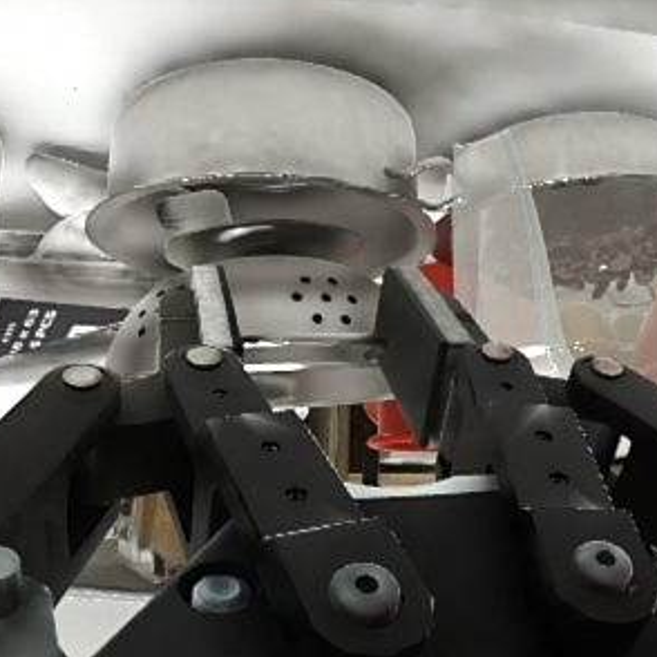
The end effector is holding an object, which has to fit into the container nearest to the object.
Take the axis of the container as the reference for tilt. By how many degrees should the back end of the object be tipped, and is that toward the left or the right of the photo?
3.2°, toward the left.
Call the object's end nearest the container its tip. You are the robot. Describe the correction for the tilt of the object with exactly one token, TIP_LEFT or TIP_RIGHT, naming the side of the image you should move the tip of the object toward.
TIP_RIGHT
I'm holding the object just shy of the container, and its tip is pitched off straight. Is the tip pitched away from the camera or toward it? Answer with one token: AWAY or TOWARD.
TOWARD
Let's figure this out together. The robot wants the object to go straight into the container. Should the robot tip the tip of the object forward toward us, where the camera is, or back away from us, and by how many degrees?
Back away from us, 1.9 degrees.
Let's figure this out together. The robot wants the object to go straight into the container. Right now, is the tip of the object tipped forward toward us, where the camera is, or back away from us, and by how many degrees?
Forward toward us, 1.9 degrees.
